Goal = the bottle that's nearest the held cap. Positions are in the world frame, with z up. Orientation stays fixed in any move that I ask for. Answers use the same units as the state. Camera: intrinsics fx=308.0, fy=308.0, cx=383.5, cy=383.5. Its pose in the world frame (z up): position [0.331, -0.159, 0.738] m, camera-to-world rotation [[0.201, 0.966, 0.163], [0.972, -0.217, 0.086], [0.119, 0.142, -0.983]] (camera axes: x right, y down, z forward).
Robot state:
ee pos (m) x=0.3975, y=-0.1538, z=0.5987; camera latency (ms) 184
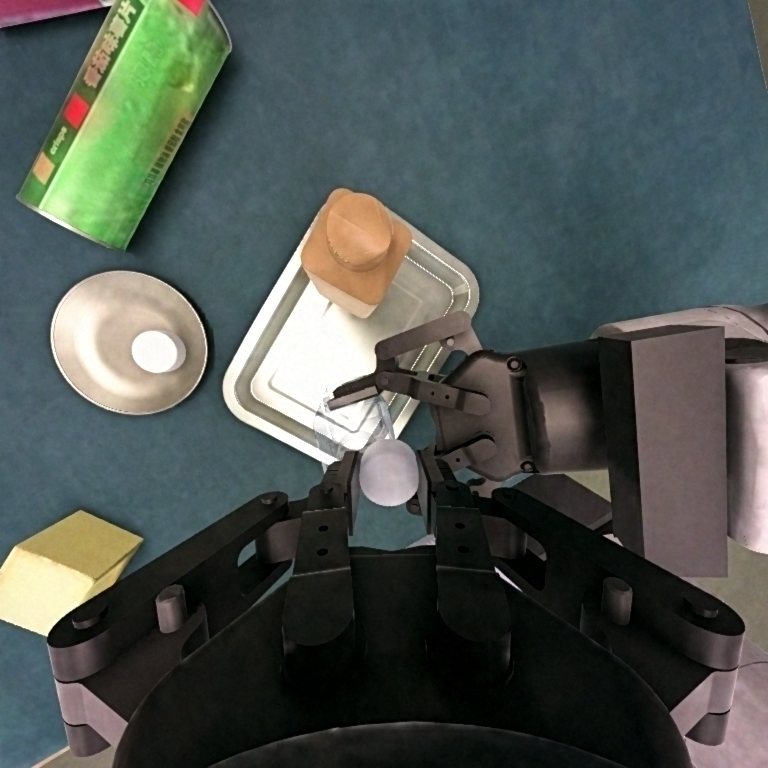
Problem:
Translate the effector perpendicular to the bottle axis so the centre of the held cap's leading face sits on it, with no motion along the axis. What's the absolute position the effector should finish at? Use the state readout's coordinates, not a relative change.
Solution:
x=0.3937, y=-0.1684, z=0.5987
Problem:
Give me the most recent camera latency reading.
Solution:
184 ms
